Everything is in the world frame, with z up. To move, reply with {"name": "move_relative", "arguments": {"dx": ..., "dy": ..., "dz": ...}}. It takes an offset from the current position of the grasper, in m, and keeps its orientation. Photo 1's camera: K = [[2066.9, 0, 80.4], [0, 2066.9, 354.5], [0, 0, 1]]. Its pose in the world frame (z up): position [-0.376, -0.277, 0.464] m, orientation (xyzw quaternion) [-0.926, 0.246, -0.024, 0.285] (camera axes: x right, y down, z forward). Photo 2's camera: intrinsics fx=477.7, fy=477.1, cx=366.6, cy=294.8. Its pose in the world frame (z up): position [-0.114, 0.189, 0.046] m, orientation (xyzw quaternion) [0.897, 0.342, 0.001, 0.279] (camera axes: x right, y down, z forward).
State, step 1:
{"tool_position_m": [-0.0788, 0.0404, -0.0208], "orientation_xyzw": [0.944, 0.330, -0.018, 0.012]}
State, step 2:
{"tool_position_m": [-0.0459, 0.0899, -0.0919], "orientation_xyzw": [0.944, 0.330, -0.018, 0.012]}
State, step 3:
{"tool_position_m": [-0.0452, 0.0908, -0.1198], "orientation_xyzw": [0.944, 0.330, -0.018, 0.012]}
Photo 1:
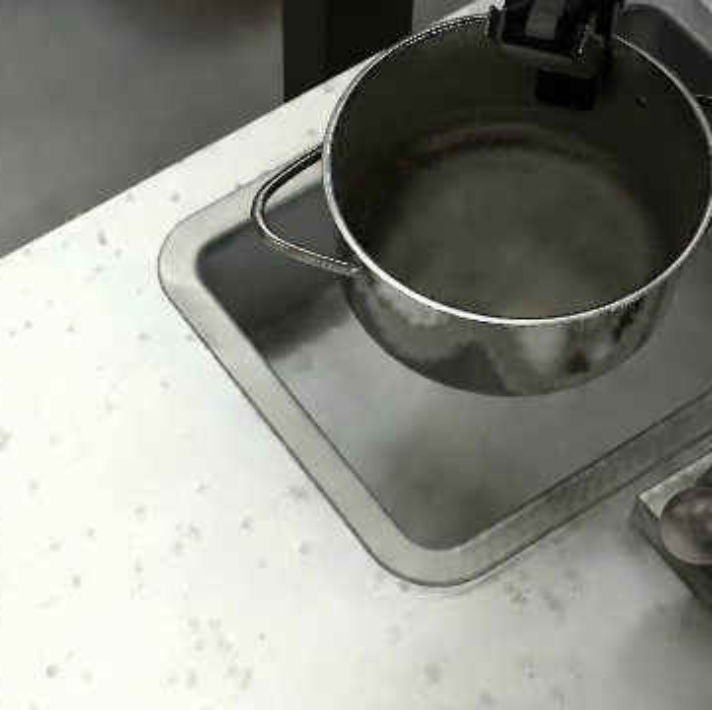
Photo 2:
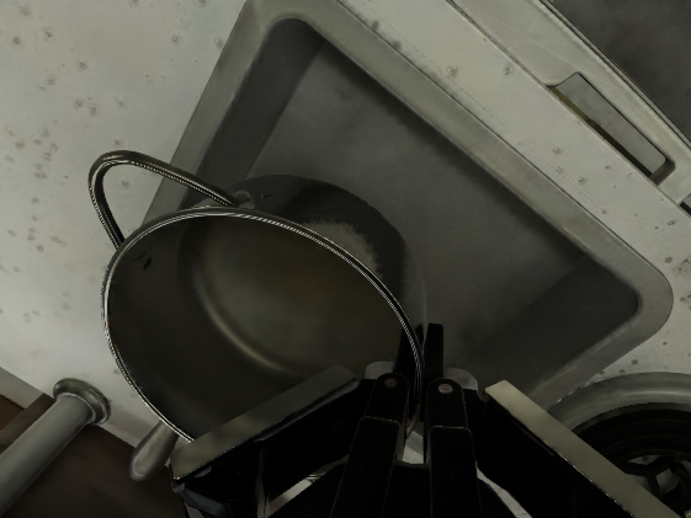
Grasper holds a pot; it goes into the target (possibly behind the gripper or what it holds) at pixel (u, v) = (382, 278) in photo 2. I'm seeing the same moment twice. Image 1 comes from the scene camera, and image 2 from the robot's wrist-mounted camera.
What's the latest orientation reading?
[0.944, 0.330, -0.018, 0.012]
